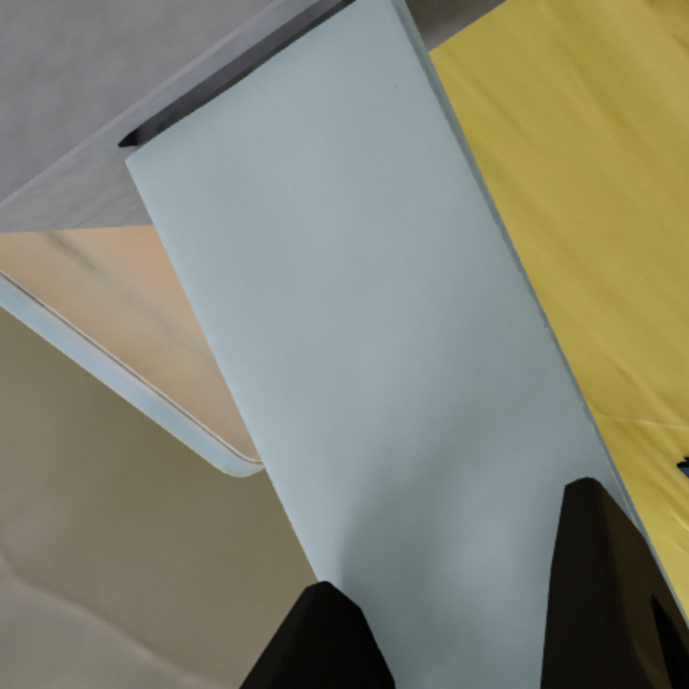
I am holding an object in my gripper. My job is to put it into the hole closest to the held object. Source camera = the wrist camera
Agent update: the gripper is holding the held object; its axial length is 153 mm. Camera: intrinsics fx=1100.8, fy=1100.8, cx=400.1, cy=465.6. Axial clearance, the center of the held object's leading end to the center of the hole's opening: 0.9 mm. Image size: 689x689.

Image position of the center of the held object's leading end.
[249, 74]

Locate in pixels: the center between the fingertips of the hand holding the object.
[467, 558]

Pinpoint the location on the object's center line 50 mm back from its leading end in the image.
[421, 437]

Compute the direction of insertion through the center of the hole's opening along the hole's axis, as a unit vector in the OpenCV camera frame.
[-0.45, -0.89, -0.05]

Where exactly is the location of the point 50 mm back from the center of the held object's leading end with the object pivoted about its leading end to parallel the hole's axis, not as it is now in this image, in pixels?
[431, 433]

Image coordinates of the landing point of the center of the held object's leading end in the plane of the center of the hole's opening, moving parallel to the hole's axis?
[246, 68]

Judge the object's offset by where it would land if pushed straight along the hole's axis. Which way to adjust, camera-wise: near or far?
Near.

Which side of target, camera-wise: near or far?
Far.

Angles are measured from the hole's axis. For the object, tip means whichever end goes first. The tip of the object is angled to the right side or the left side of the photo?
It is angled to the right side.

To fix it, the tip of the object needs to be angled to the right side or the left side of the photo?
It needs to be angled to the left side.

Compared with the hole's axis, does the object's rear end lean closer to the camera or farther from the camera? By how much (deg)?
closer, 1°

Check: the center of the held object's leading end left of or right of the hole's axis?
left

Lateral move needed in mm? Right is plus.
1.6 mm

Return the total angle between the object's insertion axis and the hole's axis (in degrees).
2°
